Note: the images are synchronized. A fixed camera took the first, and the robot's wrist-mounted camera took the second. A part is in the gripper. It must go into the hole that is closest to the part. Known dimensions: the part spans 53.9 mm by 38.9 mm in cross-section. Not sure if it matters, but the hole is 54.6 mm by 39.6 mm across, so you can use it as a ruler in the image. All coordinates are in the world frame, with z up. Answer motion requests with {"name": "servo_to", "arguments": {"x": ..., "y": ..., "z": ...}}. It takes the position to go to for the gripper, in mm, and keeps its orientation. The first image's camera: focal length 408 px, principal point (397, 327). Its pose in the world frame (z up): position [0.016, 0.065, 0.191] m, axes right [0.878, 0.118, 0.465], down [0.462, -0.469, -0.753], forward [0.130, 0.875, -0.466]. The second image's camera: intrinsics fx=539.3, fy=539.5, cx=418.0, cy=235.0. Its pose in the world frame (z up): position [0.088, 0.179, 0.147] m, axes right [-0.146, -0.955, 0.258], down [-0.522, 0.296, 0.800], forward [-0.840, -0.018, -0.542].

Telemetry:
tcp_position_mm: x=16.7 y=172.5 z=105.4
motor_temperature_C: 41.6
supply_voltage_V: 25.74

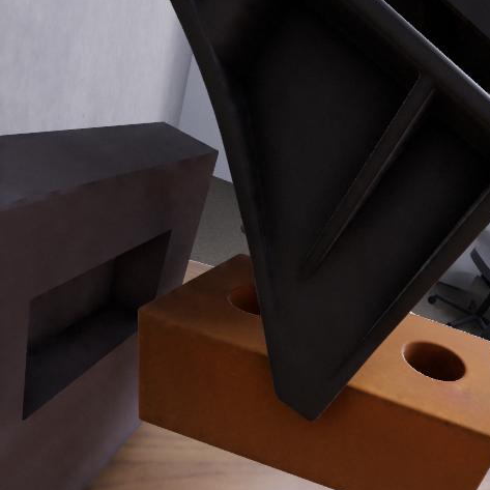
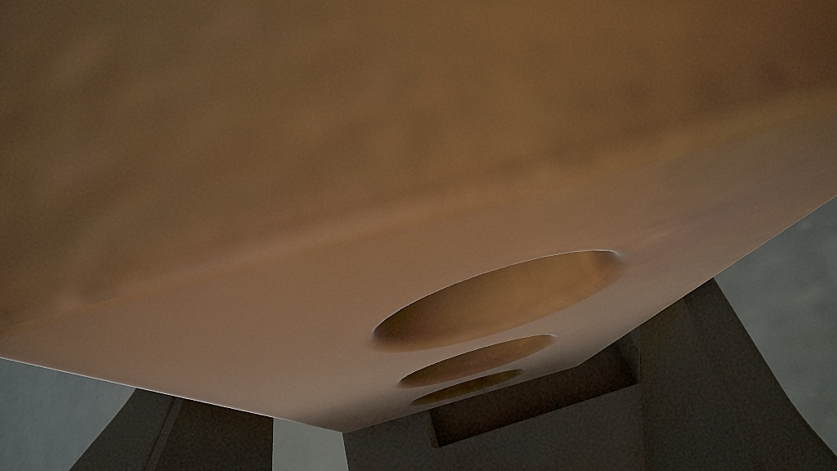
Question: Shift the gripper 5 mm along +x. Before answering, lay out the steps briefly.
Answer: Now at x=16.7 y=172.5 z=105.4
Move by x=5.0 y=0.0 z=0.0
x: 16.7 + 5.0 = 21.7
y: 172.5 + 0.0 = 172.5
z: 105.4 + 0.0 = 105.4
Answer: {"name": "servo_to", "arguments": {"x": 21.7, "y": 172.5, "z": 105.4}}

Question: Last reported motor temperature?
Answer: 41.6 C
